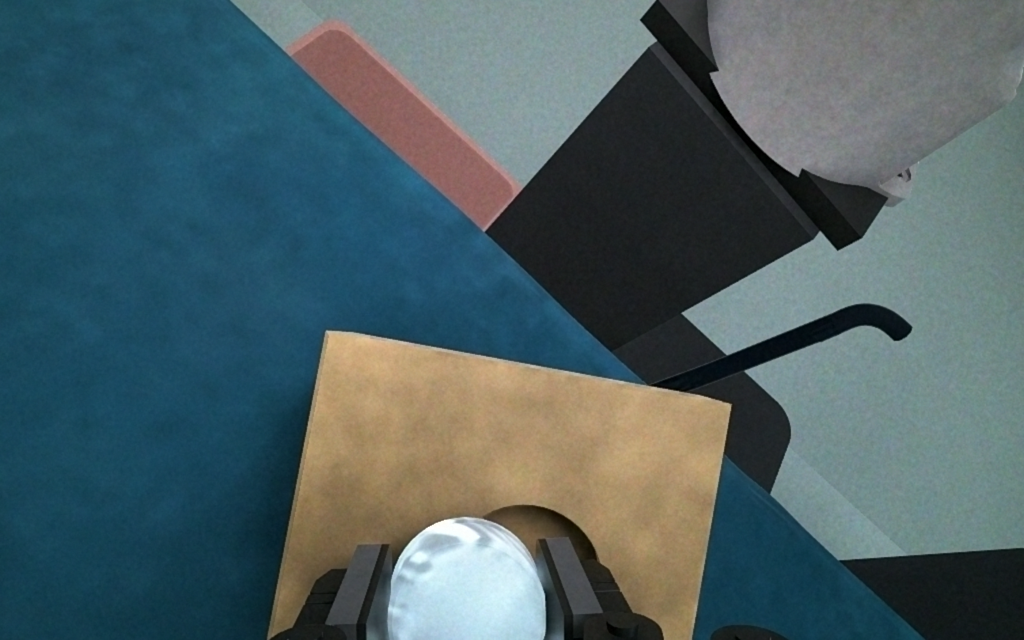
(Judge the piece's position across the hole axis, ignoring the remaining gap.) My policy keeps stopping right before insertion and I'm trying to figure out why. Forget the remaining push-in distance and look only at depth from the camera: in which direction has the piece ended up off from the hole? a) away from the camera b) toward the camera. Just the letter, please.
b

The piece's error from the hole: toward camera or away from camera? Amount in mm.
Toward camera, 2.8 mm.

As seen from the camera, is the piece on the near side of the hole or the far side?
near

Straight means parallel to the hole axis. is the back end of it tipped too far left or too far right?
right

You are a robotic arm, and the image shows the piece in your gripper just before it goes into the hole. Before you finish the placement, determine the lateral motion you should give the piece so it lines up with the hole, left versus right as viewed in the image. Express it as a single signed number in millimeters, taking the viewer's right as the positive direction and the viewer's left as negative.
+13.3 mm

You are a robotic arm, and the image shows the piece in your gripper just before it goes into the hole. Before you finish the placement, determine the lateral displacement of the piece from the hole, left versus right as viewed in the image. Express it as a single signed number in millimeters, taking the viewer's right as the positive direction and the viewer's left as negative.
-13.3 mm
